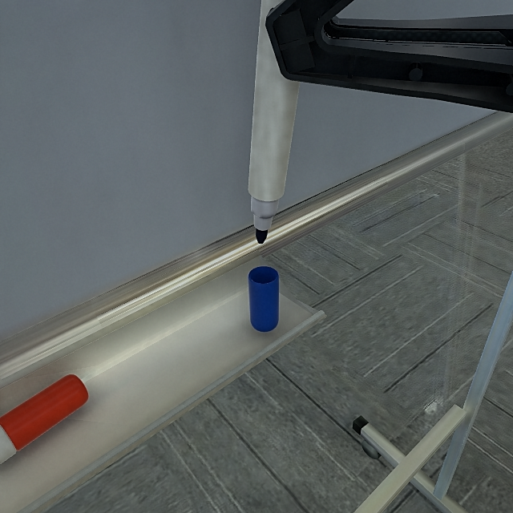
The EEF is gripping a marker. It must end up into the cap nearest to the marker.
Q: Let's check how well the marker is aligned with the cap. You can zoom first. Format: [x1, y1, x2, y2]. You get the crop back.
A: [160, 180, 360, 380]
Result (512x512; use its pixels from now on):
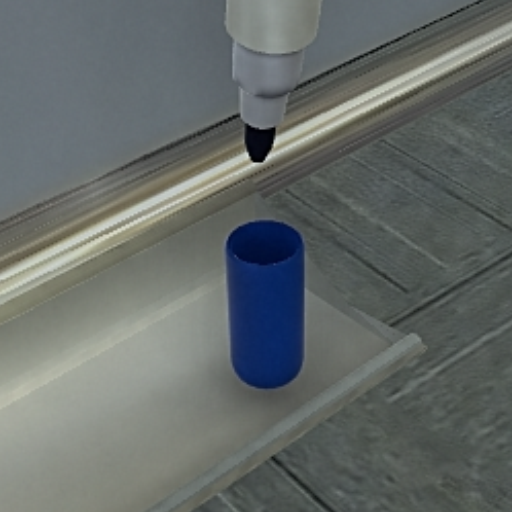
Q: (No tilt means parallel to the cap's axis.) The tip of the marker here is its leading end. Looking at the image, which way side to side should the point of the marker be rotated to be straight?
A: Right
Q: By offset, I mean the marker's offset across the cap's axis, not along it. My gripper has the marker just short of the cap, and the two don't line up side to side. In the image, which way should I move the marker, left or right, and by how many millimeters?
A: Right, 0.9 mm
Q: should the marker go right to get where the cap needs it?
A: yes
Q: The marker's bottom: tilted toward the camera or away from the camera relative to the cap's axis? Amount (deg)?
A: away, 6°
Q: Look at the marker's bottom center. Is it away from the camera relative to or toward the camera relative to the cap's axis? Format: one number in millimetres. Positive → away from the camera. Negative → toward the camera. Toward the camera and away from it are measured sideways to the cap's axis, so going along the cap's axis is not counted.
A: 1.7
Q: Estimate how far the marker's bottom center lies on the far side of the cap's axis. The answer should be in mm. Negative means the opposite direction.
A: 1.7
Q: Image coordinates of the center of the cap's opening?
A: (264,242)
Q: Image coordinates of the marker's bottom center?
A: (257,161)
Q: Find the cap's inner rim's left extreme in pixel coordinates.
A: (230,243)
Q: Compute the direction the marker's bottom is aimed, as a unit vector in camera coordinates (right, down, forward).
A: [-0.08, 0.75, 0.66]
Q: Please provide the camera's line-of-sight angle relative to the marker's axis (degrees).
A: 50°
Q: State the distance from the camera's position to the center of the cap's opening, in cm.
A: 15.5 cm
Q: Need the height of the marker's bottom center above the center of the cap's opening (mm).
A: 11.9 mm
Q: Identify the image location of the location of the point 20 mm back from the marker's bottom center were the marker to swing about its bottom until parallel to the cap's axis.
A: (255,20)
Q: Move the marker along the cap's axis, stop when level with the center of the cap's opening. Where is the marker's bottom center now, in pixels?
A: (257,235)
